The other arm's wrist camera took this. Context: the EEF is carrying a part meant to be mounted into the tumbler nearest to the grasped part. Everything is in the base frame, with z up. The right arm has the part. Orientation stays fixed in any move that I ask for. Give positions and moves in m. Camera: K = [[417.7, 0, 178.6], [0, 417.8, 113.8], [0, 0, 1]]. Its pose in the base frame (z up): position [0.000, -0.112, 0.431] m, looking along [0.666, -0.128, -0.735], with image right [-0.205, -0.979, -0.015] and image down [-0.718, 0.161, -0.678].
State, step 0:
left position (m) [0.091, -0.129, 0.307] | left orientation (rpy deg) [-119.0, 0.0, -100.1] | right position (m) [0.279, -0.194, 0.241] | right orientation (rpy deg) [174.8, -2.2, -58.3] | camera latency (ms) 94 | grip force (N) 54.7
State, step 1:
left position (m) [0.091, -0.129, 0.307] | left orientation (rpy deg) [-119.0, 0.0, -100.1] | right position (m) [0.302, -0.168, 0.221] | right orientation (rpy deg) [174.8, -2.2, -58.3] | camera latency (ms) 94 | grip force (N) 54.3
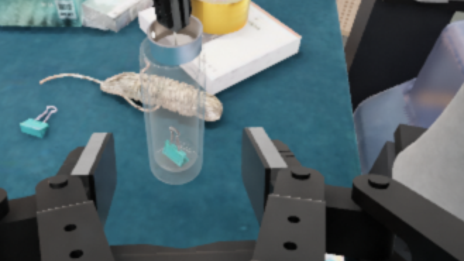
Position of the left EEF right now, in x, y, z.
[0.091, -0.129, 0.307]
